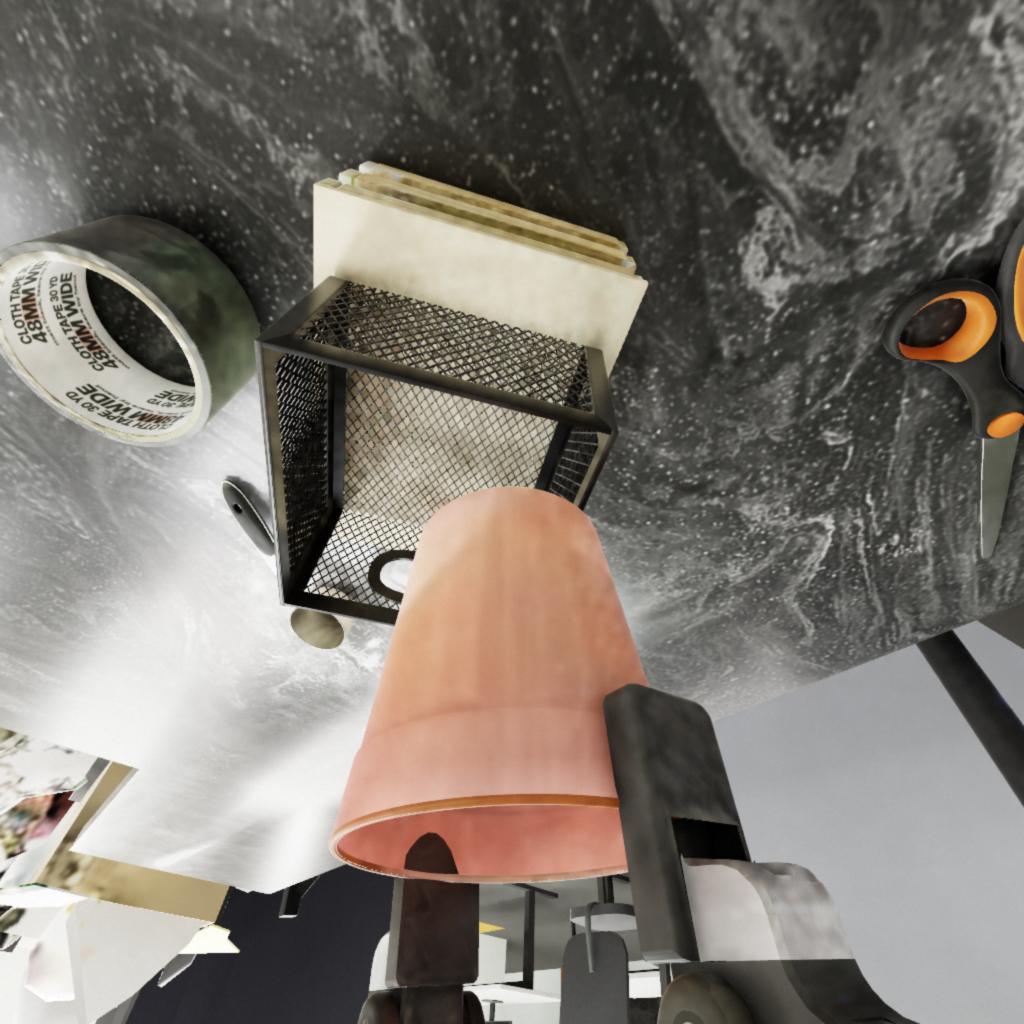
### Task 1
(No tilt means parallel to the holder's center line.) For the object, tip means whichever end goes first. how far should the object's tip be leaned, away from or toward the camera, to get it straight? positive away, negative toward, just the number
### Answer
+4°
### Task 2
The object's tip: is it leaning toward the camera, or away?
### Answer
toward
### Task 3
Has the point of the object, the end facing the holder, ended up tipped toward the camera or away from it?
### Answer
Toward the camera
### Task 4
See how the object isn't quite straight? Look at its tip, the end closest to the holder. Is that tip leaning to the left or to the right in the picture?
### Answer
Left
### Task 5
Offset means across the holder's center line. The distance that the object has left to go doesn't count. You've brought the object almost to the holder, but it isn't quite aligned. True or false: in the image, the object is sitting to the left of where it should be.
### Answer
False
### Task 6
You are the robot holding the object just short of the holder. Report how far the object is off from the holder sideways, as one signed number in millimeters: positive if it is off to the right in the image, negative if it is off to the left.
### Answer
+30 mm
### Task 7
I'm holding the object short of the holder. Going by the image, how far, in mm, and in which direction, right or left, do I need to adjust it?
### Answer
30 mm, left
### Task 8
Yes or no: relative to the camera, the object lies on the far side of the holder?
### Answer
No
